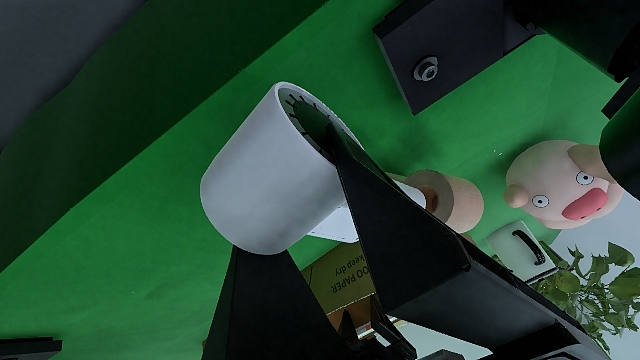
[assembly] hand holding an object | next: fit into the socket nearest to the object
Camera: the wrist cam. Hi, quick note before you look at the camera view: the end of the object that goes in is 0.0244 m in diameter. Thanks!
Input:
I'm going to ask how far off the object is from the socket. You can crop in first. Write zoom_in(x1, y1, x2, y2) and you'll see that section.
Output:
zoom_in(380, 150, 480, 250)
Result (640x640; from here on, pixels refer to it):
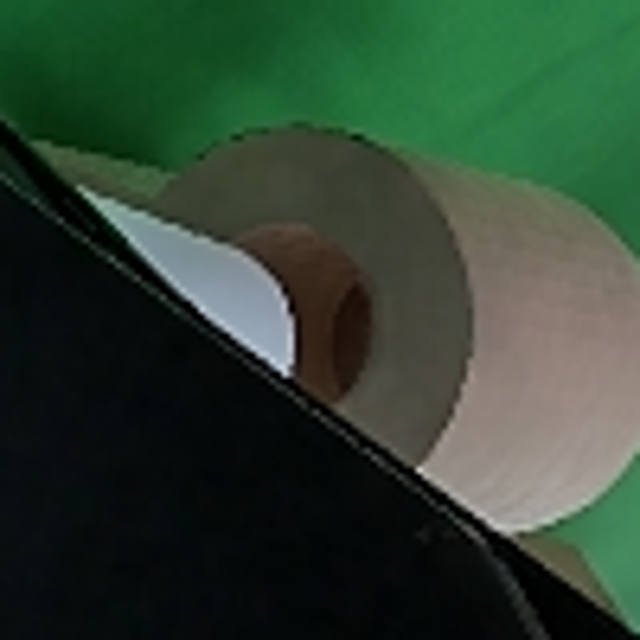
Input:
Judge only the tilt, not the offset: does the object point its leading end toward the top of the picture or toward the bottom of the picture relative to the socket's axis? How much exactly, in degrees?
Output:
Down, 4°
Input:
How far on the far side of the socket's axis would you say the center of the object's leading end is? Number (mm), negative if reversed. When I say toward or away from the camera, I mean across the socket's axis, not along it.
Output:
+0.7
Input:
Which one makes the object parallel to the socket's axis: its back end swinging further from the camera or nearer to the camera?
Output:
Further
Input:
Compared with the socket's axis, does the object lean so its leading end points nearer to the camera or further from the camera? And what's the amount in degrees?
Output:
Further, 9°
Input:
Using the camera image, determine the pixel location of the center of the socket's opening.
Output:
(276, 325)
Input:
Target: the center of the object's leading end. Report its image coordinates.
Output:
(197, 346)
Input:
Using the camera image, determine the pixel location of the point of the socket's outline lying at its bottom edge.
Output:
(264, 426)
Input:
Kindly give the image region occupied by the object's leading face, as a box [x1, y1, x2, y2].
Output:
[102, 245, 298, 448]
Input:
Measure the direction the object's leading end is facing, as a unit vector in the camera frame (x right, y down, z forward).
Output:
[0.63, 0.18, 0.75]
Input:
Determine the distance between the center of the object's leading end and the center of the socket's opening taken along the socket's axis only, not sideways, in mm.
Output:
15.8 mm
